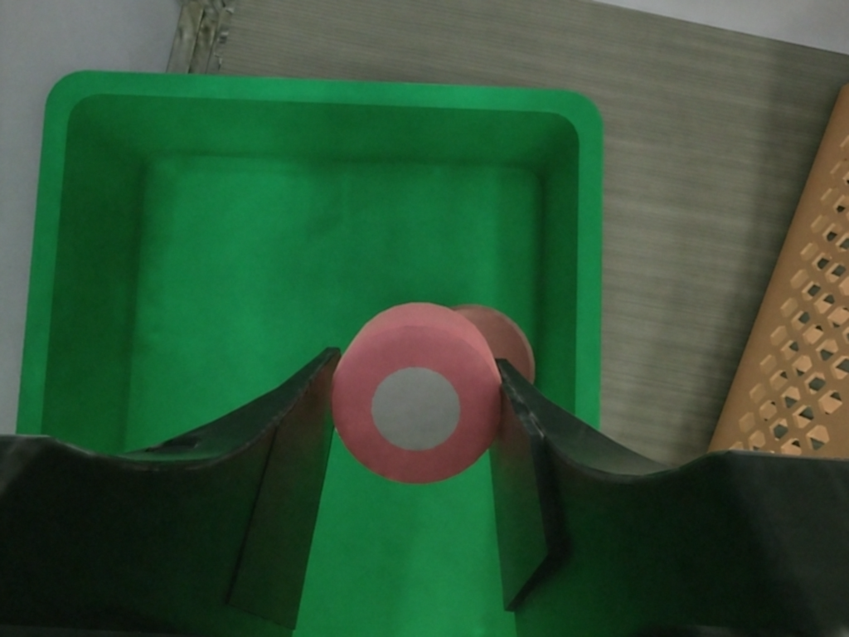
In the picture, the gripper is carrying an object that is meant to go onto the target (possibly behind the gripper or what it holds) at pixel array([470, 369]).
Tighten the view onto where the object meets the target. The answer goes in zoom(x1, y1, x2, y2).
zoom(230, 150, 630, 550)
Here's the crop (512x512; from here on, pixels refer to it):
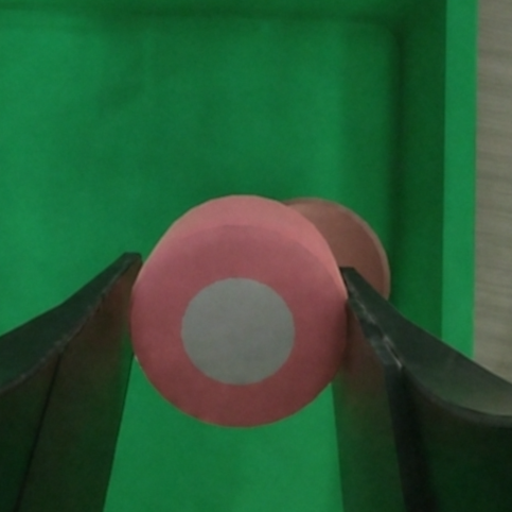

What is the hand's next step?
Tilt the object's tail end 2.4 degrees right and 16.0 degrees up in the image, pivoting on its leading end. Move the object 16 mm right and 2 mm up in the image. Then slide it straight on.

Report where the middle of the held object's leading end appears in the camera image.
(243, 289)

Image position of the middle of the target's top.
(307, 280)

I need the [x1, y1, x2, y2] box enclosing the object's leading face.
[148, 195, 338, 377]

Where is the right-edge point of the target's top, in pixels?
(391, 280)

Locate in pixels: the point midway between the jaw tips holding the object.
(243, 252)

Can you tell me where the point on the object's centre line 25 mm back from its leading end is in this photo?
(237, 332)

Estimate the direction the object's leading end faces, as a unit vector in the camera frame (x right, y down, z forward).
[0.03, -0.21, 0.98]

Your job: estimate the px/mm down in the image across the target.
4.1

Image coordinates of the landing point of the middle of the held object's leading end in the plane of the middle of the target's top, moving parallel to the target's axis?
(243, 287)

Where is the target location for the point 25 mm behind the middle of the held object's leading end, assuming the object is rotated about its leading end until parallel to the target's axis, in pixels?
(243, 296)
